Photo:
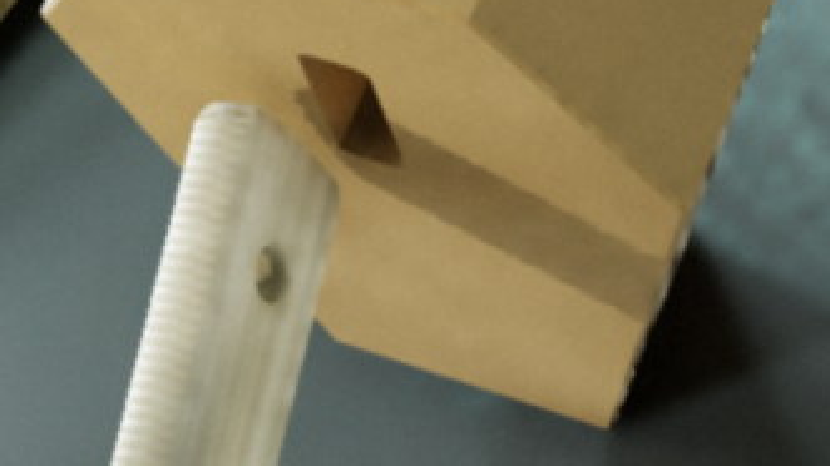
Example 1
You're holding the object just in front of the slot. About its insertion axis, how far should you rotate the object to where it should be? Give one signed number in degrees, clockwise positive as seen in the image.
+12.8°
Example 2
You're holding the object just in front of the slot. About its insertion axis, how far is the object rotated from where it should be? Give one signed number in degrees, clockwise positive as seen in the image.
-12.8°
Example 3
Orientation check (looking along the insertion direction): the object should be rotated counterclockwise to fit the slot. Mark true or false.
False
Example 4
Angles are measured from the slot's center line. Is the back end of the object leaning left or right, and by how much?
Right, 8.6°
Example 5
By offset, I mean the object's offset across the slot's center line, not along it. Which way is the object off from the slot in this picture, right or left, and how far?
Left, 7 mm
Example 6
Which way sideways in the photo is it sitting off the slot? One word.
left
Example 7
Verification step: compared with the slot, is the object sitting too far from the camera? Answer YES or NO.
YES
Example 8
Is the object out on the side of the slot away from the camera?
Yes
